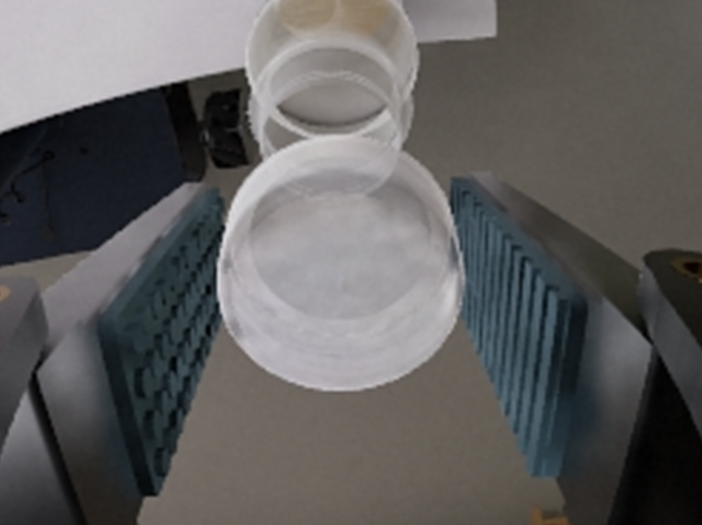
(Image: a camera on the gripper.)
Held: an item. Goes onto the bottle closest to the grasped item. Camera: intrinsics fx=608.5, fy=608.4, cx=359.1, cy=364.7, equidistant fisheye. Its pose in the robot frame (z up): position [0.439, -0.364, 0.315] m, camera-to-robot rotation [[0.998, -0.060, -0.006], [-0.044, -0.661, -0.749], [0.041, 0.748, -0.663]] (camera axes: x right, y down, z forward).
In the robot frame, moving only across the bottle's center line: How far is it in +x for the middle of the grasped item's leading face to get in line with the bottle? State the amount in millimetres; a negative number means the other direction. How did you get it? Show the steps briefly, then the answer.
Move right ≈ -1.7 mm, along [1.00, -0.05, 0.00]
Move away from the camera ≈ -1.6 mm, along [-0.05, -1.00, 0.00]
x: -1.7 × 1.0 + -1.6 × -0.05 = -1.6 mm
So: -1.6

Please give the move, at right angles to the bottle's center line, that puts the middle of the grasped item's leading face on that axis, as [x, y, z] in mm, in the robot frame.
[-1.6, 1.7, 0.0]

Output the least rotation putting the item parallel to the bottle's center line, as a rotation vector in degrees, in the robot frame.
[12, 0, 0]

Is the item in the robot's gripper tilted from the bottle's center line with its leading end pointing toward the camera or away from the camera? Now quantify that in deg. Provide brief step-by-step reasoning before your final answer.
If it were straight, the item would be seen about 37° from end-on
It's seen about 25° from end-on
Its back end leans 37 - 25 = 12° toward the camera, so its leading end points away from the camera
So: Away, 12°

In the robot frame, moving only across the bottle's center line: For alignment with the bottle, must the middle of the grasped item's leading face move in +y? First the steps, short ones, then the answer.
Move right ≈ -1.7 mm, along [1.00, -0.05, 0.00]
Move away from the camera ≈ -1.6 mm, along [-0.05, -1.00, 0.00]
y: -1.7 × -0.05 + -1.6 × -1.0 = 1.7 mm
So: Yes

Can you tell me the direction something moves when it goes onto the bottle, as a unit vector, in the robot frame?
[0.00, 0.00, -1.00]
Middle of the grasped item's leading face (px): (340, 242)
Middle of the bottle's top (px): (330, 141)
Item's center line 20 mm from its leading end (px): (340, 296)
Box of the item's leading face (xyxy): [227, 133, 453, 336]
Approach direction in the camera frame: [-0.04, -0.75, 0.66]
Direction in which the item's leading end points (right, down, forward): [-0.03, -0.59, 0.80]
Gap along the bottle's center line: 37.9 mm
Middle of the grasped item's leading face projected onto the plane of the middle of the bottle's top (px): (337, 147)
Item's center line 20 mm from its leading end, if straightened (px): (342, 317)
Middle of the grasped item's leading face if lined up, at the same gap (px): (331, 236)
